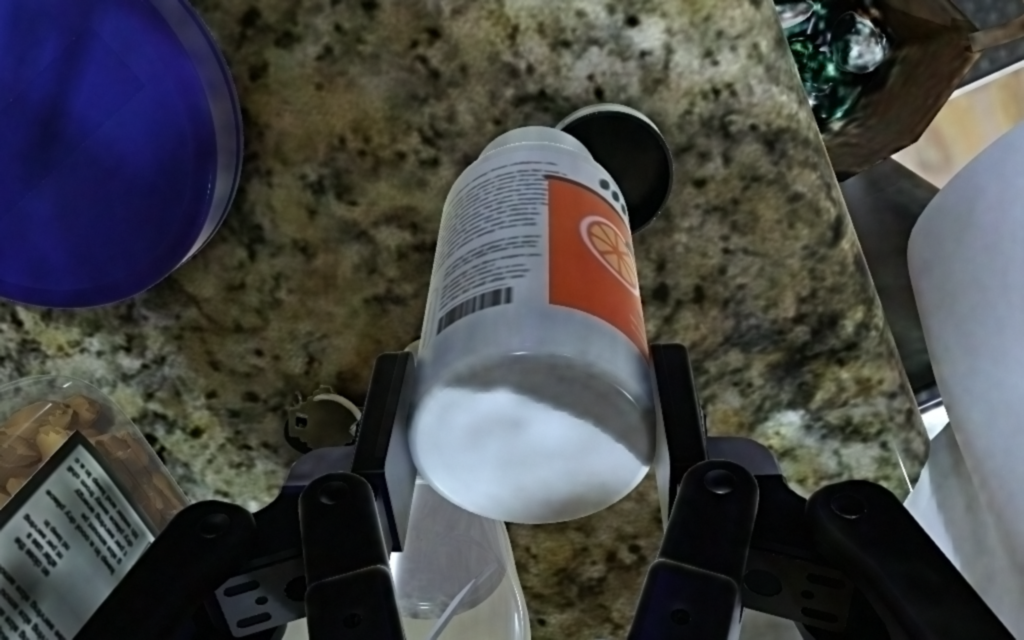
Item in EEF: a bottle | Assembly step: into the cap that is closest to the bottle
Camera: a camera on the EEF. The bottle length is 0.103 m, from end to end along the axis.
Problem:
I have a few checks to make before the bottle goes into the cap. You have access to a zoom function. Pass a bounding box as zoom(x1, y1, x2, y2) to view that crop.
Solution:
zoom(290, 50, 830, 590)
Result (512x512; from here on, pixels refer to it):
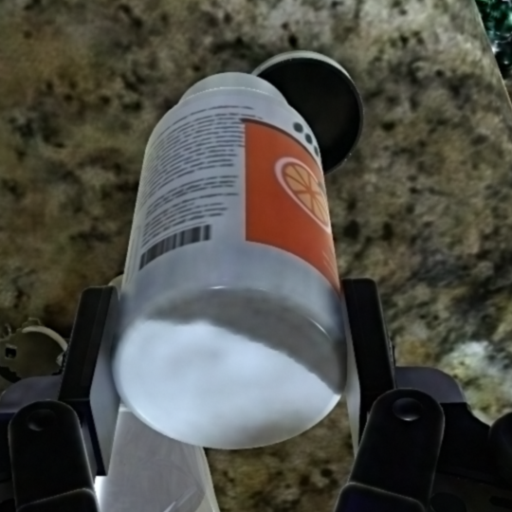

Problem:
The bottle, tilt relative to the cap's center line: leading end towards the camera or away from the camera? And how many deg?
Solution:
14° towards

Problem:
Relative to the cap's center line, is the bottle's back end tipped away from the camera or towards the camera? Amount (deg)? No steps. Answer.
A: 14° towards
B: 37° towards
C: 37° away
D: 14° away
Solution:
D

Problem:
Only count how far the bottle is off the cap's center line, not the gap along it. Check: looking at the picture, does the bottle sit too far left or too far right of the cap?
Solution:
Too far left

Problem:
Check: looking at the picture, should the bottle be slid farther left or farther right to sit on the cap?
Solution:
Farther right

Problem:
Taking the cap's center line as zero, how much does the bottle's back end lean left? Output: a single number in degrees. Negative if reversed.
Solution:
+1

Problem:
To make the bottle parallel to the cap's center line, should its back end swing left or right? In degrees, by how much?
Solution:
1° right
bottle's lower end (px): [232, 127]
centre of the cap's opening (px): [300, 121]
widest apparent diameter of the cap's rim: 121 px
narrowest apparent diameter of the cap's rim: 114 px
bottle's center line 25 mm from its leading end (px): [232, 171]
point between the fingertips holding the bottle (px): [230, 306]
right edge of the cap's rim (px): [360, 115]
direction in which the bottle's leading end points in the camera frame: [0.03, -0.63, 0.78]
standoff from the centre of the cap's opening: 6.7 mm
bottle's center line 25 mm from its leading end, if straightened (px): [231, 151]
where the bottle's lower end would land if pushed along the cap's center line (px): [233, 121]
